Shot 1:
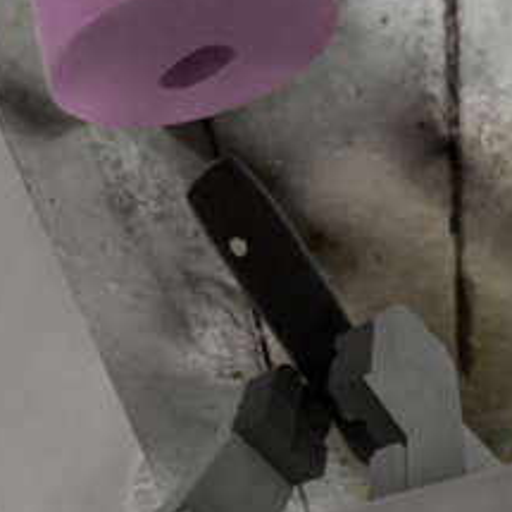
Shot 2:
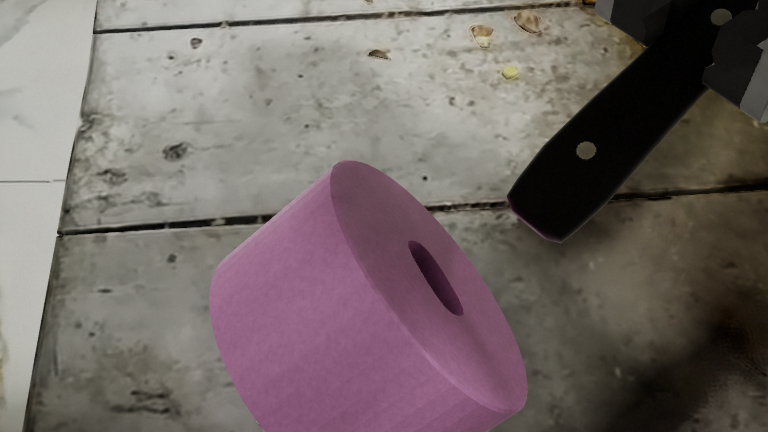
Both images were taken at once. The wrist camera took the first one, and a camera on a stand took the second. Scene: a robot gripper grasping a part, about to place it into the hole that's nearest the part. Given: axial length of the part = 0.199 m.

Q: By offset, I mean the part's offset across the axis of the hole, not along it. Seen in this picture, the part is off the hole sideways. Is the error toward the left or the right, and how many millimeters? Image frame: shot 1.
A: Toward the left, 3.9 mm
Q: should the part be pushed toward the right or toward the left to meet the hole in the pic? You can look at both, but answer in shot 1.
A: toward the right
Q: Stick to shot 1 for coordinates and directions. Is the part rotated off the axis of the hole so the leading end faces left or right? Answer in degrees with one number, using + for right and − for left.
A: -17
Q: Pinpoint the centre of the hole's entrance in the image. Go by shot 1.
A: [196, 68]
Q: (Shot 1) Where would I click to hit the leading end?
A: [206, 169]
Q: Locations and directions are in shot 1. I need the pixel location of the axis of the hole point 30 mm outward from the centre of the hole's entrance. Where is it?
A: [228, 184]
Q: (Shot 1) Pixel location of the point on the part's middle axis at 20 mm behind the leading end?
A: [253, 241]
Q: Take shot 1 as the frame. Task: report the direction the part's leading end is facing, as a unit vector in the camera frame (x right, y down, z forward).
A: [-0.53, -0.83, 0.19]
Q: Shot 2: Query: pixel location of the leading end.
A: [525, 223]
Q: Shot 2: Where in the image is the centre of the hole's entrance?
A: [435, 277]
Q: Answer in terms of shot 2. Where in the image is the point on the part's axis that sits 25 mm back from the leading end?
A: [607, 143]
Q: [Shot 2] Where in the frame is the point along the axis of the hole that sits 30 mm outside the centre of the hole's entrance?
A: [539, 201]
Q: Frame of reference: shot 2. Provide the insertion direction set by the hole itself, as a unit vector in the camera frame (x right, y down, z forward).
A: [-0.75, 0.59, 0.31]
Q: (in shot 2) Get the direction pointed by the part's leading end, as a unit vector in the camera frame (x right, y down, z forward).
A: [-0.71, 0.70, 0.03]
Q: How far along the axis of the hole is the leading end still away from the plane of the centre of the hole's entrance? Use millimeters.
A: 25.1 mm
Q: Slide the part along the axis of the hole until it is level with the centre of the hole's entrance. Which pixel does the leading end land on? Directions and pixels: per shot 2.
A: [437, 287]
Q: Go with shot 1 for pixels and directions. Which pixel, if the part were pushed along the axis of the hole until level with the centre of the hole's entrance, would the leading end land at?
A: [180, 72]
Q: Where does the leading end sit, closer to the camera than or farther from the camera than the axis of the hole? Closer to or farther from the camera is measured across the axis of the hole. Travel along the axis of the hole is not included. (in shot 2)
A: closer
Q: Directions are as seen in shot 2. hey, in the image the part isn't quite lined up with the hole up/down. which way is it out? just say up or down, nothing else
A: down
